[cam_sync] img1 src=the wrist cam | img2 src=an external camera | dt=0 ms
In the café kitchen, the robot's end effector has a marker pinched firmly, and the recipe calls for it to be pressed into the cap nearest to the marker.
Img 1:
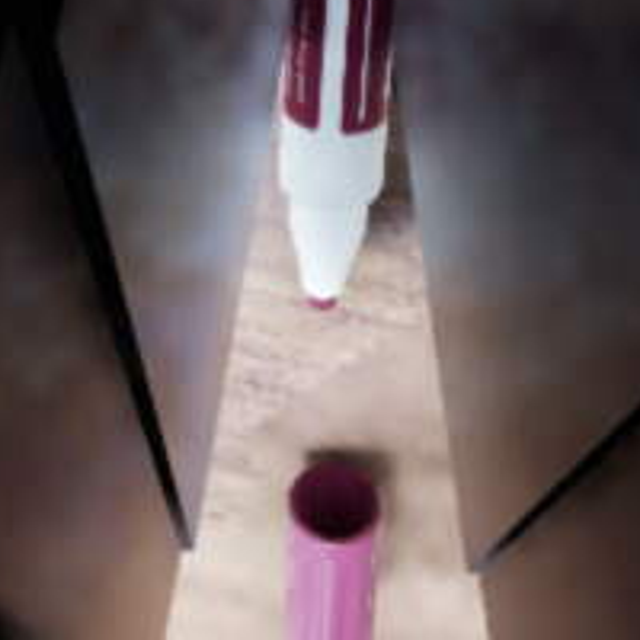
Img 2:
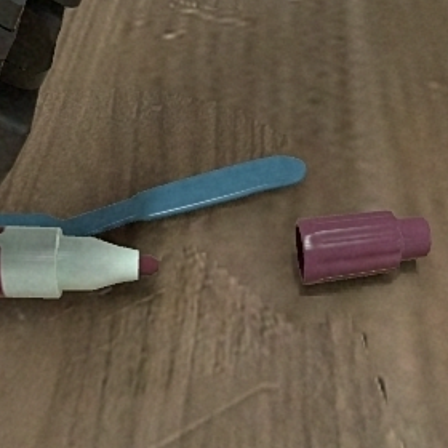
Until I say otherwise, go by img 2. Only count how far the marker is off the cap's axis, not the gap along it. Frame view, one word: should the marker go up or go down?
down
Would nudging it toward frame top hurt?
Yes
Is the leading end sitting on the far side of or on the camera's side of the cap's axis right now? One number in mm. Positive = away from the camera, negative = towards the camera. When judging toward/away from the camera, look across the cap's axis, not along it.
-7.7
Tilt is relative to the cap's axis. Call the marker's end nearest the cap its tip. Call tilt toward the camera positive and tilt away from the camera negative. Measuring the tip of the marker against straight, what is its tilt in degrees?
-9°
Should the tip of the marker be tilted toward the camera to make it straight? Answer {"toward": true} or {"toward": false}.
{"toward": true}
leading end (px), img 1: (321, 308)
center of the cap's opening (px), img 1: (335, 499)
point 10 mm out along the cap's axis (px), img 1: (338, 439)
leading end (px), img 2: (158, 265)
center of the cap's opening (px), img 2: (300, 252)
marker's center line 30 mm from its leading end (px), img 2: (35, 262)
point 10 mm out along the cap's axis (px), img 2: (260, 257)
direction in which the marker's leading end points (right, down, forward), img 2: [1.00, 0.02, 0.07]
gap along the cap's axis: 35.7 mm
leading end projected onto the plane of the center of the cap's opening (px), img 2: (303, 247)
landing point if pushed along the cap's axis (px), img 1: (308, 532)
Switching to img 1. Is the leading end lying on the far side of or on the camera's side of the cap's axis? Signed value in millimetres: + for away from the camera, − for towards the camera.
-6.5
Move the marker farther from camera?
Yes
